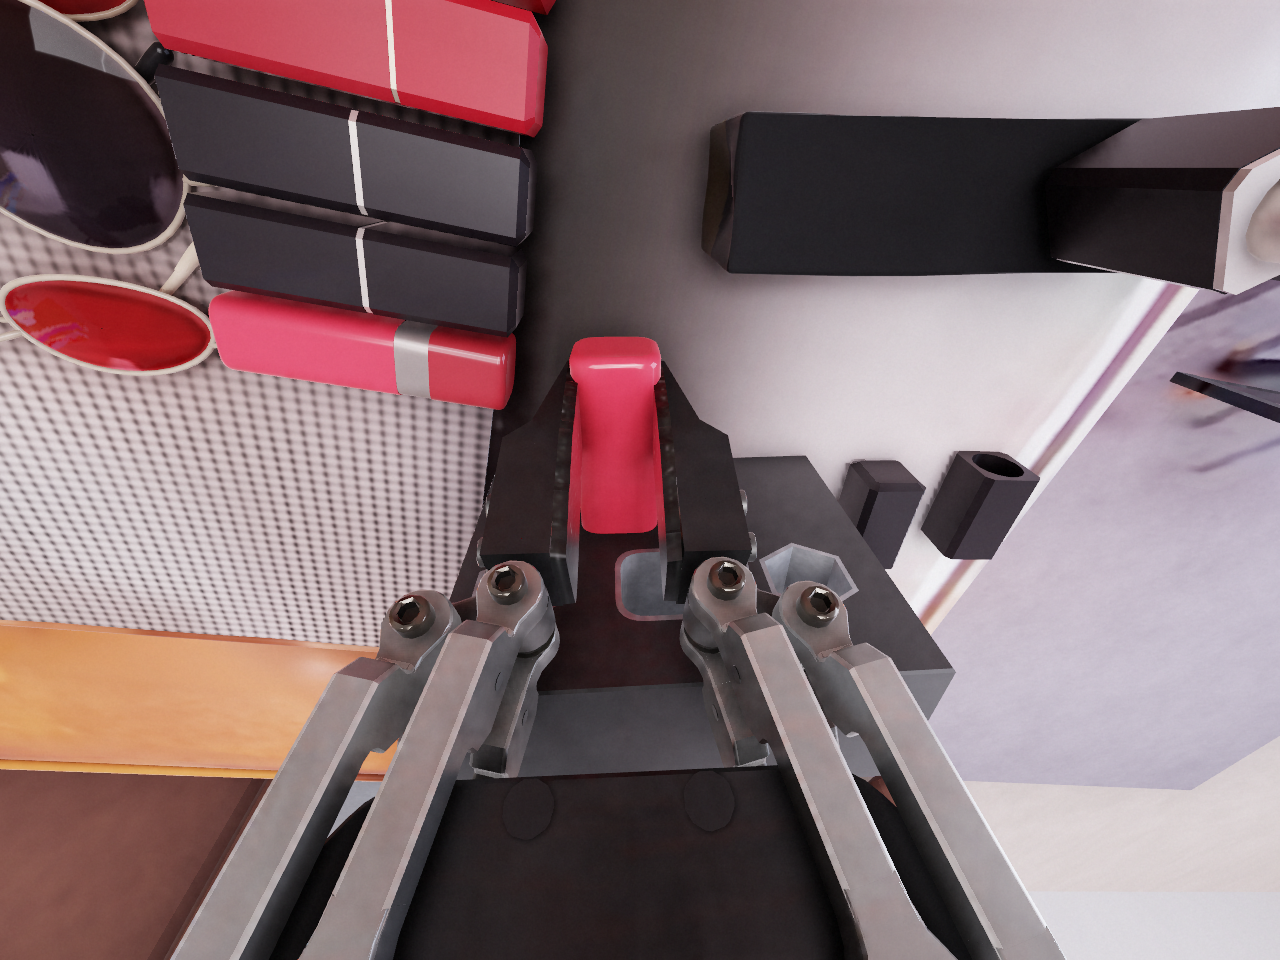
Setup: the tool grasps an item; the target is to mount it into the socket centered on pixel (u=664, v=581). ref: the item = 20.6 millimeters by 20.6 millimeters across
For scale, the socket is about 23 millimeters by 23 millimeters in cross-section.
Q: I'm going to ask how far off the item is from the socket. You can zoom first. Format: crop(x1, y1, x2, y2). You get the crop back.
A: crop(420, 230, 890, 700)
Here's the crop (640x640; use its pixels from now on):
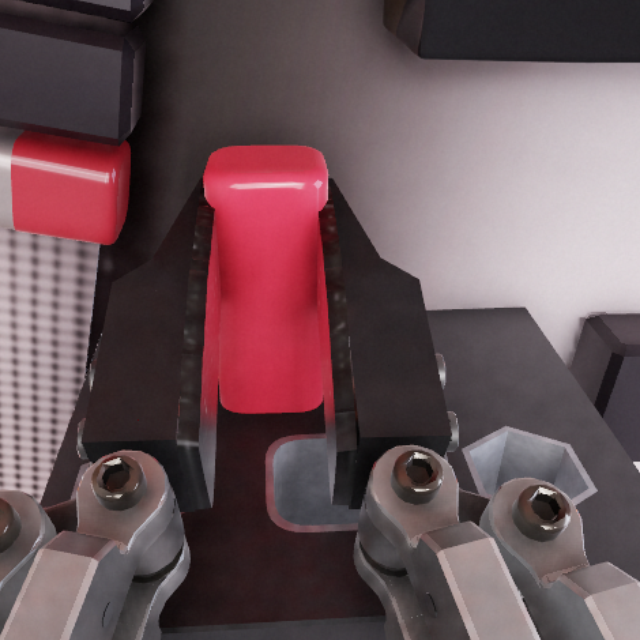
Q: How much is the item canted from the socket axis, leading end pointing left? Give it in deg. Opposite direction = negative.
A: 0
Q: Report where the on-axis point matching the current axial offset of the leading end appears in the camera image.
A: (334, 434)
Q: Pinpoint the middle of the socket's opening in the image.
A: (332, 478)
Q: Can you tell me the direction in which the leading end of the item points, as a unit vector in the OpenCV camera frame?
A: [0.00, 0.86, 0.51]
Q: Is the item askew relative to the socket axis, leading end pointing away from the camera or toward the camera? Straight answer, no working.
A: Toward
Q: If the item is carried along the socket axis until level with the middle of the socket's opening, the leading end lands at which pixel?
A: (273, 424)
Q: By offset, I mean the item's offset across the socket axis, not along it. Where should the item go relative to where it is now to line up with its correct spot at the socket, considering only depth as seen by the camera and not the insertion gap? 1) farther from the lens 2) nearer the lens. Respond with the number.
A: 2
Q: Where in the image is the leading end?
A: (271, 382)
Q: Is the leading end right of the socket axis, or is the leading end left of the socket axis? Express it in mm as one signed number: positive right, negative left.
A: -12.1
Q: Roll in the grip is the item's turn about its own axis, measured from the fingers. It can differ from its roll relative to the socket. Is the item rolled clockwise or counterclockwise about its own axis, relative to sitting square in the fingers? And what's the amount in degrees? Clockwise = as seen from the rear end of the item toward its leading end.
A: 1 deg clockwise
